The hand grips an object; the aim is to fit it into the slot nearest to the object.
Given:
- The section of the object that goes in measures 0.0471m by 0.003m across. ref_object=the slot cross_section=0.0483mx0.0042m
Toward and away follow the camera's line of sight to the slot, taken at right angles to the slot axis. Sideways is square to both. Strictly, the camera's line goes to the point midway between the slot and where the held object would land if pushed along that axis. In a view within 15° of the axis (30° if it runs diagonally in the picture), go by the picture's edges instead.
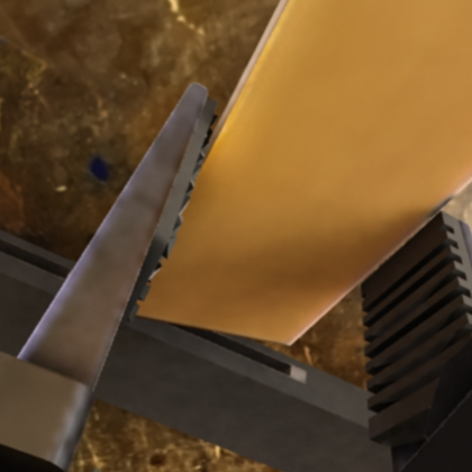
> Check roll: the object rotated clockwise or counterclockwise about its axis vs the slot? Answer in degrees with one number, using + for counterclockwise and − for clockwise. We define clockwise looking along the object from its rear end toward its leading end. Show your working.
Across its leading end, its midline runs from (125, 309) to (287, 342)
Matched to the slot, that would run from (129, 290) to (289, 361)
So it's rolled about 15° counterclockwise
Answer: 15

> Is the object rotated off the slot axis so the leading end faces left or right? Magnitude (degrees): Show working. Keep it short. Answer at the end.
Leading end at (211, 327)
50 mm back along its center line: (323, 188)
If it were straight, that would be at (321, 186)
The difference has a component of 2.9 px right
At about 5.37 px/mm, that's 2.9 / 5.37 = 0.5 mm
Its rear end leans asin(0.5 / 50) = 1° that way, so its leading end points left
Answer: Left, 1°

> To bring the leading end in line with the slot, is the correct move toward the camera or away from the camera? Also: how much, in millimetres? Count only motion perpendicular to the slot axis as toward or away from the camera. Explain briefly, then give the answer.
Leading end at (211, 327), slot at (225, 342)
Gap along the axis ≈ 23.8 mm
Pushed straight in, it lands at (178, 369)
Its miss has a component of 50.5 px toward the camera
Scale that way ≈ 2.53 px/mm
Offset = 50.5 / 2.53 = 20.0 mm
Answer: Away, 20.0 mm
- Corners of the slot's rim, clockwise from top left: (159, 308), (291, 365), (290, 376), (156, 318)
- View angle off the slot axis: 41°
